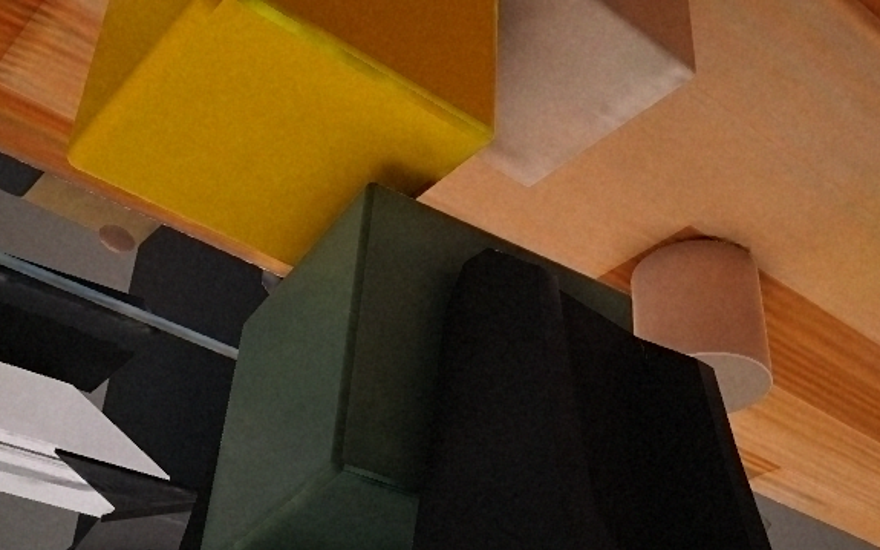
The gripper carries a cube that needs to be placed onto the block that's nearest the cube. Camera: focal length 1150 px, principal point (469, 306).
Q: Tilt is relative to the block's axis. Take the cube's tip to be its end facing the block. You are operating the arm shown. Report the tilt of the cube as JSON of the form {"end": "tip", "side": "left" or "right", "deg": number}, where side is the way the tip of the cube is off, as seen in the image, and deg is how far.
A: {"end": "tip", "side": "right", "deg": 2}
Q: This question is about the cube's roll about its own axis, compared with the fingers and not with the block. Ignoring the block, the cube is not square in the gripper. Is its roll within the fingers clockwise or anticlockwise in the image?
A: Anticlockwise
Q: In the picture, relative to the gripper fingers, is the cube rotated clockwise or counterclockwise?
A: It's rotated counterclockwise.
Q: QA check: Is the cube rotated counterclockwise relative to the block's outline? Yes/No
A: Yes
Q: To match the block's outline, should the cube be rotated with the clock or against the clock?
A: with
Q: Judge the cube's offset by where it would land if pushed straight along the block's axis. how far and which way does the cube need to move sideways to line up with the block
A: 8.8 mm right
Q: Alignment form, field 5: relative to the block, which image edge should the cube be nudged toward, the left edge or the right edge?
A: Right edge
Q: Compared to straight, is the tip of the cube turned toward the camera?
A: No
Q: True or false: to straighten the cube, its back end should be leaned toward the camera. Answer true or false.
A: false
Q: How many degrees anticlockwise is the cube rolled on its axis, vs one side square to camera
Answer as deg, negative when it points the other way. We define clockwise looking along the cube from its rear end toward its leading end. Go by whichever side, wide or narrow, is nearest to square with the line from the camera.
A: -28
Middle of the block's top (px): (517, 78)
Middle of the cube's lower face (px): (432, 307)
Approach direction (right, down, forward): [0.02, -0.84, 0.55]
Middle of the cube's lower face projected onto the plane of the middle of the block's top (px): (443, 74)
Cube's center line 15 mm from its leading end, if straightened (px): (426, 440)
